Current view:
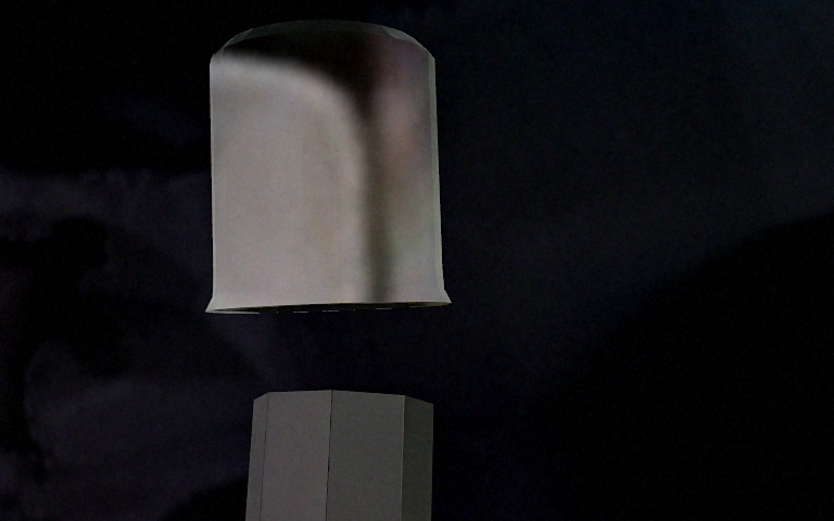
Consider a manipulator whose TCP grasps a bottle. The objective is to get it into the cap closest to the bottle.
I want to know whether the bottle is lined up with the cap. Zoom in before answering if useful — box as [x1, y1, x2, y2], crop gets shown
[210, 171, 560, 521]
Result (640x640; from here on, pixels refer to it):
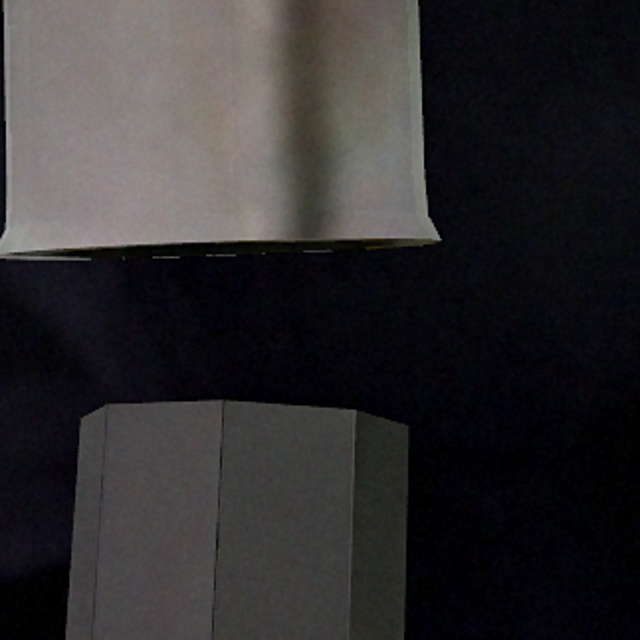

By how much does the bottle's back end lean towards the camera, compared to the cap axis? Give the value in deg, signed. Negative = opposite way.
11

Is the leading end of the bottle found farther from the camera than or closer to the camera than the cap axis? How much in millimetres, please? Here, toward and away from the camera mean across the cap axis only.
Hard to tell from this view: probably between 8 mm closer and 6 mm farther. I'd look again from closer, or from another side.

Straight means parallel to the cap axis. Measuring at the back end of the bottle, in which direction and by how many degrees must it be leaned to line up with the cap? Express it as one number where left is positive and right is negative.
-4°

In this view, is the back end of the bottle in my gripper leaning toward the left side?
Yes
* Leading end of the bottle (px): [244, 420]
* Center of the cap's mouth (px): [221, 249]
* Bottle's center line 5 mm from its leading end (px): [240, 516]
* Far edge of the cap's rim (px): [222, 255]
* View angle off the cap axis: 88 degrees
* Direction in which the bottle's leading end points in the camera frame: [0.02, -0.96, 0.27]
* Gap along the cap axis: 9 mm
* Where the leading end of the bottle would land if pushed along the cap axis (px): [239, 249]
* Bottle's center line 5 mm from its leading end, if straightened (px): [247, 515]
